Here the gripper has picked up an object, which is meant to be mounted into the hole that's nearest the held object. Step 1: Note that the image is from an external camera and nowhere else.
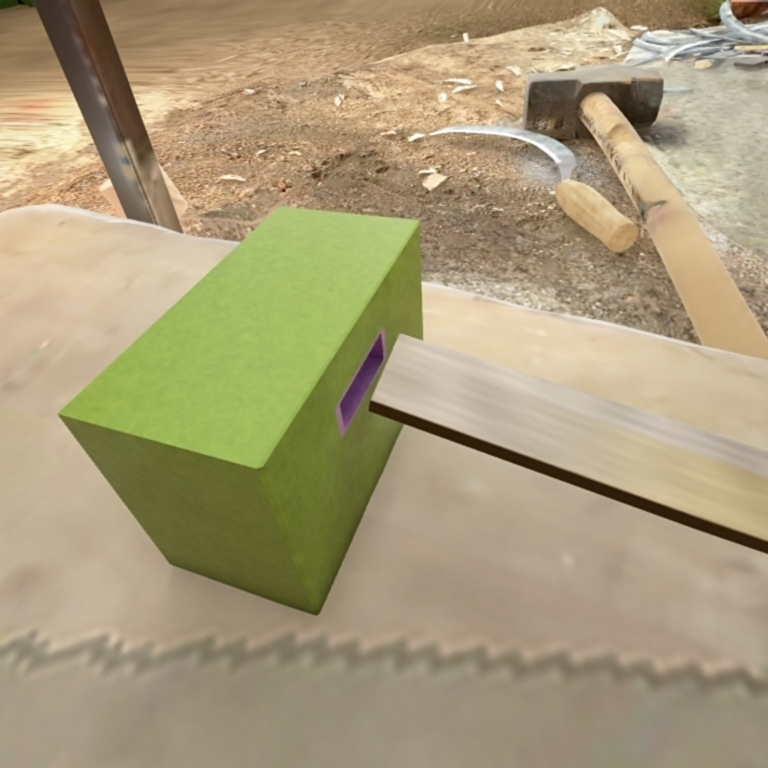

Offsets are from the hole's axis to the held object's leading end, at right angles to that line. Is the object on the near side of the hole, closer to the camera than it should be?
Yes

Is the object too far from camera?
No

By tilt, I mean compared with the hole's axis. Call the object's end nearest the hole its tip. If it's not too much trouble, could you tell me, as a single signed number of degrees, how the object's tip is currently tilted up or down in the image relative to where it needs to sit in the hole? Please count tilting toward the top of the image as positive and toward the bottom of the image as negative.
+7.6°

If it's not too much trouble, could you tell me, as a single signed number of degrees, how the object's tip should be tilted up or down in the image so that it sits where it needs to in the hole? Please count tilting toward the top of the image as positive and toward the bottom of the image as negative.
-7.6°

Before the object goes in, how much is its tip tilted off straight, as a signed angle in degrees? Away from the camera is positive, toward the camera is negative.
-11.3°

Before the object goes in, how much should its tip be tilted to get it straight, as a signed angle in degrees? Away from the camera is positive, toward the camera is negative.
+11.3°

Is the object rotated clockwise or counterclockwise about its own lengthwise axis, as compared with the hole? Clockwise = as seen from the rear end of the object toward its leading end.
Counterclockwise

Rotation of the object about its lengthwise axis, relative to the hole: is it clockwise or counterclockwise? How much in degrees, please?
Counterclockwise, 5.3°
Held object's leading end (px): (384, 370)
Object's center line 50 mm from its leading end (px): (599, 443)
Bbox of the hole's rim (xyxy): [339, 332, 383, 430]
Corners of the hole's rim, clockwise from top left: (381, 332), (383, 358), (344, 430), (339, 404)
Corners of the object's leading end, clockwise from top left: (399, 332), (396, 345), (368, 411), (370, 399)
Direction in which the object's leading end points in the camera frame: [-0.94, -0.32, 0.10]
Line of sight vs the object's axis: 83.6°
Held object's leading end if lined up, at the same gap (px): (385, 383)
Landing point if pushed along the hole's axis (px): (362, 366)
